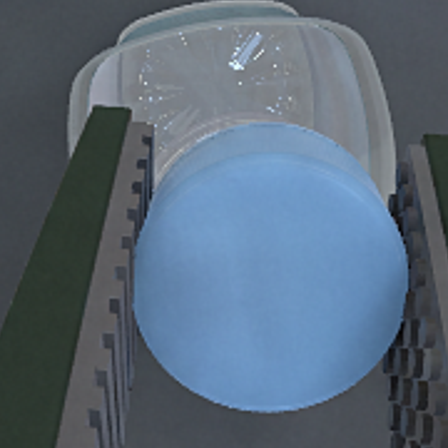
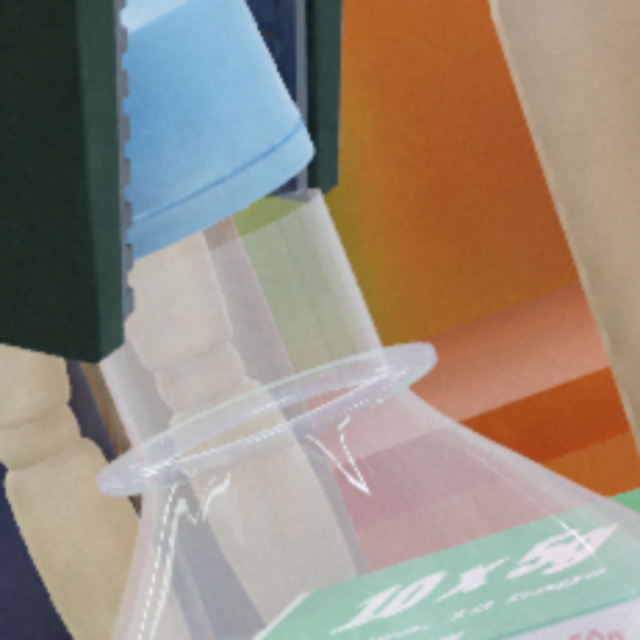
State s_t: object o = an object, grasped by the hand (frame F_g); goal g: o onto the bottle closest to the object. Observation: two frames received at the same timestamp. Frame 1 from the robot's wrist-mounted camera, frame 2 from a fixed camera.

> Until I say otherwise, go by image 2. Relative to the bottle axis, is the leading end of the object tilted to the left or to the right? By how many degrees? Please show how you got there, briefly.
Leading end at (160, 222)
10 mm back along its center line: (116, 124)
If it were straight, that would be at (120, 122)
The difference has a component of 4.8 px to the left
At about 10.84 px/mm, that's 4.8 / 10.84 = 0.4 mm
Its rear end leans asin(0.4 / 10) = 2° that way, so its leading end points to the right
Answer: 2 degrees right
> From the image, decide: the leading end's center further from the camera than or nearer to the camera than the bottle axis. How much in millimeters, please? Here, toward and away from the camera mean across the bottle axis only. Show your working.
Image 2: leading end at (160, 222), bottle at (262, 410)
Image 1: leading end at (265, 240), bottle at (245, 220)
Let g be the gap along the axis, d the offset away from image 2's camera, and s the offset to the right in image 2
s ≈ -2.2 mm
In image 2 it looks 19.7 mm out along the axis: 0.99 g + 0.14 d = 19.7
In image 1 it looks 2.0 mm across the axis (right is positive): 0.94 d + 0.33 s = 2.0
Solving: g = 19.5 mm, d = 2.9 mm
Answer: 2.9 mm further
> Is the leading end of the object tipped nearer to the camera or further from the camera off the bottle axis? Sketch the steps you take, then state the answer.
If it were straight, the object would be seen about 84° from end-on
It's seen about 81° from end-on
Its rear end leans 84 - 81 = 3° nearer to the camera, so its leading end points further from the camera
Answer: further
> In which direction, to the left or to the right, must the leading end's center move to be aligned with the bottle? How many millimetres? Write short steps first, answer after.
Leading end at (160, 222), bottle at (262, 410)
Gap along the axis ≈ 19.5 mm
Pushed straight on, it lands at (238, 415)
Its miss has a component of 23.9 px to the left
Scale that way ≈ 10.78 px/mm
Offset = 23.9 / 10.78 = 2.2 mm
Answer: 2.2 mm right
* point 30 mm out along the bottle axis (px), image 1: (262, 295)
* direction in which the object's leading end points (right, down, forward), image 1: [-0.01, -0.20, 0.98]
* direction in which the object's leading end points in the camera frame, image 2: [0.42, 0.89, 0.18]
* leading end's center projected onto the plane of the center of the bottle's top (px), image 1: (254, 199)
